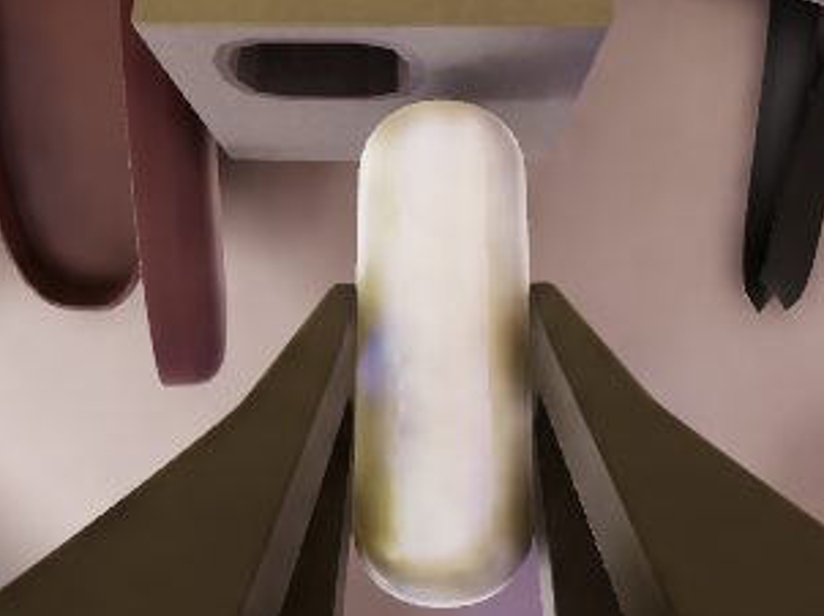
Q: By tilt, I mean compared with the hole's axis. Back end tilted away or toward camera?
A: toward
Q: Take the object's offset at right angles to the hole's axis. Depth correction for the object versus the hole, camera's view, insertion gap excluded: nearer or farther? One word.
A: nearer
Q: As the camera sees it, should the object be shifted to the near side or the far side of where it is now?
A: the near side
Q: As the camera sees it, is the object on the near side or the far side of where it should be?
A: the far side
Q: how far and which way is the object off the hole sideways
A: 17.6 mm right
